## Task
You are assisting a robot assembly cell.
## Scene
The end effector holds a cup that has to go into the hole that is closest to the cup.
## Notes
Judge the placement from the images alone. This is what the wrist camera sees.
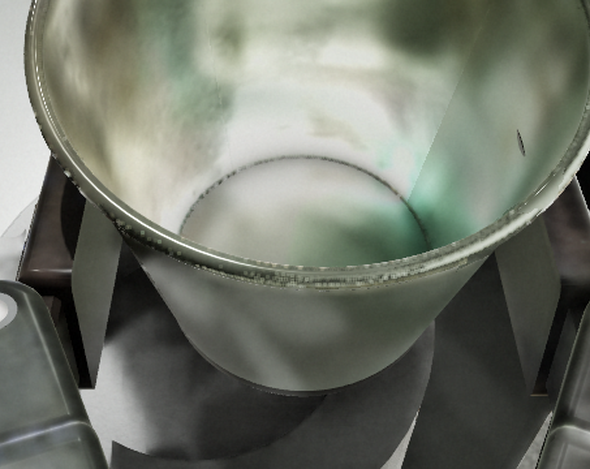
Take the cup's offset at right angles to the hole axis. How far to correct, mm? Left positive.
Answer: 18.2 mm
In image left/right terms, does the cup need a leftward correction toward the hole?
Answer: Yes
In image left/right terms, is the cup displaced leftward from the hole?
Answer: No
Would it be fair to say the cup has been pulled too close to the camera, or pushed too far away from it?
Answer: pushed
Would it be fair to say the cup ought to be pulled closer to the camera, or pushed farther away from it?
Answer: pulled
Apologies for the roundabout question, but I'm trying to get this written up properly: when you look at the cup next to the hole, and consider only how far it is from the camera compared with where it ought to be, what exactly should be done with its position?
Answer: Move it closer to the camera
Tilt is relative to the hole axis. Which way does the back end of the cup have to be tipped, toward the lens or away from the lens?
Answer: Away from the lens
